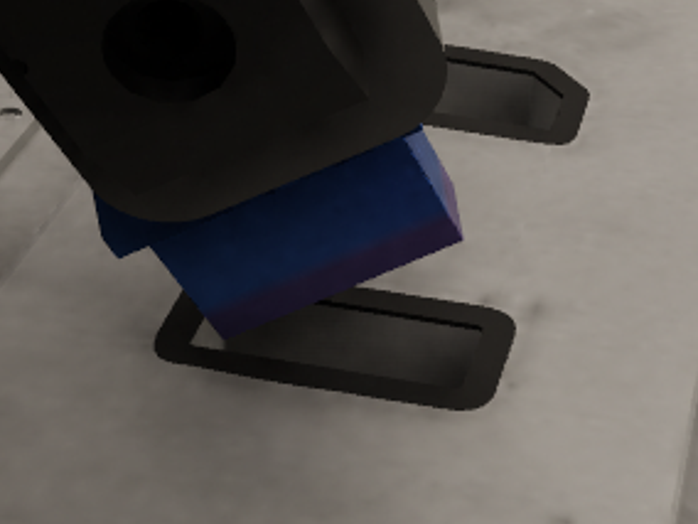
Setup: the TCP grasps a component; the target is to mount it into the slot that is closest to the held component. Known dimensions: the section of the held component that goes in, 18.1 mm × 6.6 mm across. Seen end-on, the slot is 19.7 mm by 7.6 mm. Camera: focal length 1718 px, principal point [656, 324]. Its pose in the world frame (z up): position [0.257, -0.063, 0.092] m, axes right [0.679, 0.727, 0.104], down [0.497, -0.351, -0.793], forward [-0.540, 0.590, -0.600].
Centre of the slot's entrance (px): [338, 334]
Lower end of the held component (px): [340, 262]
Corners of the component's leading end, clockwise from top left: [223, 282], [454, 184], [464, 241], [223, 342]
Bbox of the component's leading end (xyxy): [223, 184, 464, 342]
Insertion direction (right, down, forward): [-0.10, 0.79, 0.60]
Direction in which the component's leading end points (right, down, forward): [0.34, 0.67, 0.66]
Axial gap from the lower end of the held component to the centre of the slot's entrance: 6.1 mm
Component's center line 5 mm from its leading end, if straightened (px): [340, 201]
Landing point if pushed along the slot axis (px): [341, 332]

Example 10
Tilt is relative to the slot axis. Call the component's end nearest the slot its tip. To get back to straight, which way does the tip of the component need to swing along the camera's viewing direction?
Toward the camera

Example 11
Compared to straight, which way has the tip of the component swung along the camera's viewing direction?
Away from the camera

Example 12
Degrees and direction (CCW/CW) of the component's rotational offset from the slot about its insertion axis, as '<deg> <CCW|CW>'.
18 CCW

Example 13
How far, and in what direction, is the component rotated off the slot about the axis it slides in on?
18 degrees counterclockwise

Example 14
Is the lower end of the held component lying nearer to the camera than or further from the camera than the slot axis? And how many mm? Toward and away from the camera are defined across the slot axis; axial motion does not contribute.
Further, 0.3 mm

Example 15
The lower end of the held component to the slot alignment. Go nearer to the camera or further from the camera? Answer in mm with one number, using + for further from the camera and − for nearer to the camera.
-0.3

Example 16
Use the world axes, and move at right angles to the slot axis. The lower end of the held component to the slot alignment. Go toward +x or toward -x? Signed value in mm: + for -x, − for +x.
-0.1

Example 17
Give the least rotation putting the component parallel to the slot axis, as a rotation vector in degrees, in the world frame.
[-24, 12, 0]

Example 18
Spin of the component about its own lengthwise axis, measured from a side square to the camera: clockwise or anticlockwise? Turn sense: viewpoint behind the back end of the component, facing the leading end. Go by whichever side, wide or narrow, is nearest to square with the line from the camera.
Clockwise

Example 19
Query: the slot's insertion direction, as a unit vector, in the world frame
[0.00, 0.00, -1.00]

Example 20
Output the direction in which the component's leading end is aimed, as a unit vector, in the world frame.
[0.20, 0.40, -0.89]

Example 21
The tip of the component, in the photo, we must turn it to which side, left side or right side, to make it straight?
left
